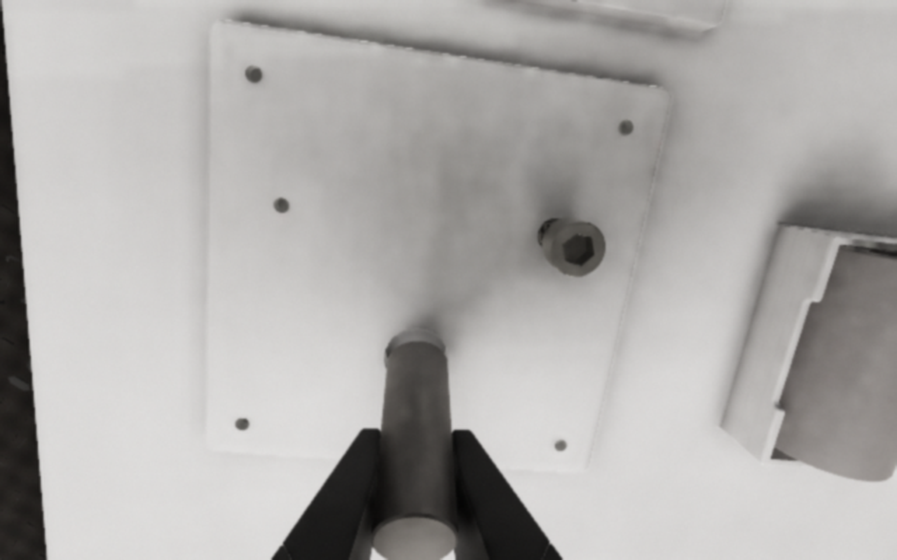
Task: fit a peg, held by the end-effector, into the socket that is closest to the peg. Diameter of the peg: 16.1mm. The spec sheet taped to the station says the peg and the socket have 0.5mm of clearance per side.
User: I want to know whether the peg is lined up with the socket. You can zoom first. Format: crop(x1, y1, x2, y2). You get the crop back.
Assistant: crop(270, 260, 570, 560)
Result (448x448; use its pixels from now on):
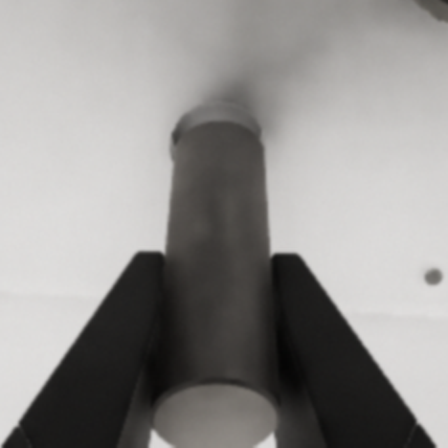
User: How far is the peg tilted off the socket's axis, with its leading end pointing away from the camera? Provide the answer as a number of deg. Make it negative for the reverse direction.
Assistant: -17
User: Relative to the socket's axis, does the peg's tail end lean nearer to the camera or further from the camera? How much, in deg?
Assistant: 17 degrees further
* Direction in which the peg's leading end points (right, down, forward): [-0.04, -0.52, 0.85]
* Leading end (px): [219, 154]
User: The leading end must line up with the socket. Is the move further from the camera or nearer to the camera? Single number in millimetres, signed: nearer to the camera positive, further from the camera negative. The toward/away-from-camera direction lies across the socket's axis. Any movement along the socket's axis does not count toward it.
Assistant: 0.1
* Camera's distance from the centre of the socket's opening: 13.9 cm
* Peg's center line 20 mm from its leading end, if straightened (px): [222, 209]
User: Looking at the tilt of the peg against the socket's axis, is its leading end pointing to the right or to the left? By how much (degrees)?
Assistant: 3 degrees right
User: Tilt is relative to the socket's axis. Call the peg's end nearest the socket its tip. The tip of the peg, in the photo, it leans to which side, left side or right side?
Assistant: right
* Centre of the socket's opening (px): [217, 146]
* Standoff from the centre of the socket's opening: 3.3 mm
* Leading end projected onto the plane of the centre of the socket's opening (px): [219, 147]
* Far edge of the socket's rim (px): [220, 189]
